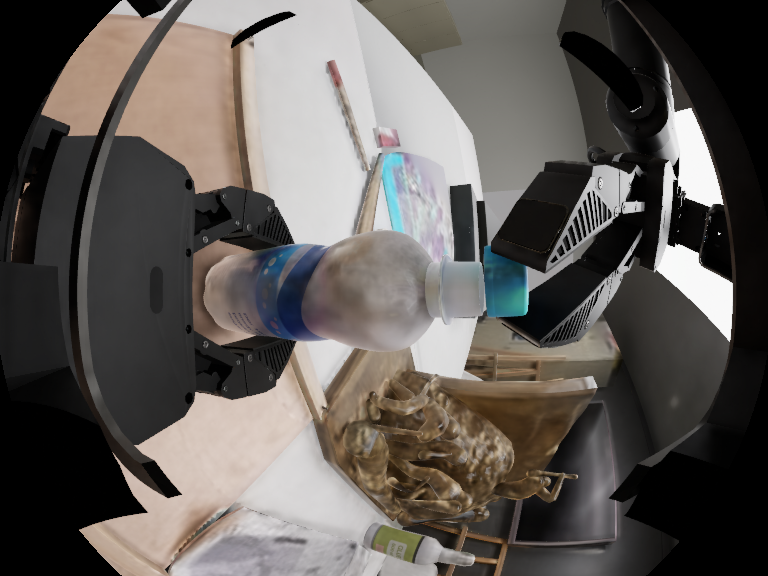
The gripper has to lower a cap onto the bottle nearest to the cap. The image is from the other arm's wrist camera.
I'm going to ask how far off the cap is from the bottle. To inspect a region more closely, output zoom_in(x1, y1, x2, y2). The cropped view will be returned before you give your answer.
zoom_in(430, 210, 570, 350)
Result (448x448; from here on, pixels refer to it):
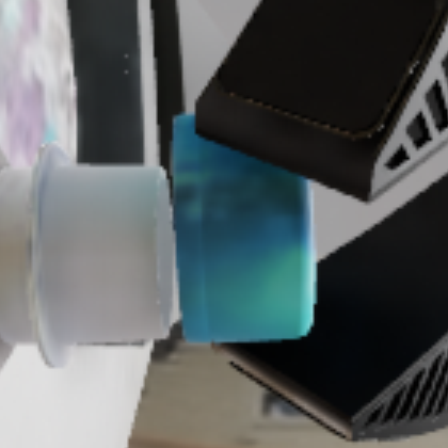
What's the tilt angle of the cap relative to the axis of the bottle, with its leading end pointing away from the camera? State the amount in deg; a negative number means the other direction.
0
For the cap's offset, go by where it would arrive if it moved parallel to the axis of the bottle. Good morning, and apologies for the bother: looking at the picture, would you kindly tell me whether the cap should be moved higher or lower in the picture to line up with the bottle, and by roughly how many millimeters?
Lower, by 3 mm
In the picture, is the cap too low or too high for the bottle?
It's too high in the picture.
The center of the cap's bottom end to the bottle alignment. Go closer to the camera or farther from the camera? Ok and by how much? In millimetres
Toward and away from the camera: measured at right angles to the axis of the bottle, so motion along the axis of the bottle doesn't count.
Can't tell exactly from this view: somewhere between 4 mm farther and 23 mm farther. A closer look or another angle would help.
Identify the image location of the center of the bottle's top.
(165, 252)
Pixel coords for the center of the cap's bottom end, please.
(184, 228)
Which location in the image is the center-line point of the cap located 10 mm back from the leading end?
(256, 225)
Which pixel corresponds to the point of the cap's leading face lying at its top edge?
(177, 115)
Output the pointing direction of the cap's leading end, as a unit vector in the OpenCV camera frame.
[-0.89, 0.04, 0.45]
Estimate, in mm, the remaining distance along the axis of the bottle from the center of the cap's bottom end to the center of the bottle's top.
3 mm
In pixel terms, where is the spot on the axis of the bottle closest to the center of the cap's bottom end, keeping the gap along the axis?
(188, 252)
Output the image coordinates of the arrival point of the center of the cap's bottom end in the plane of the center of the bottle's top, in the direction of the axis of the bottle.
(160, 229)
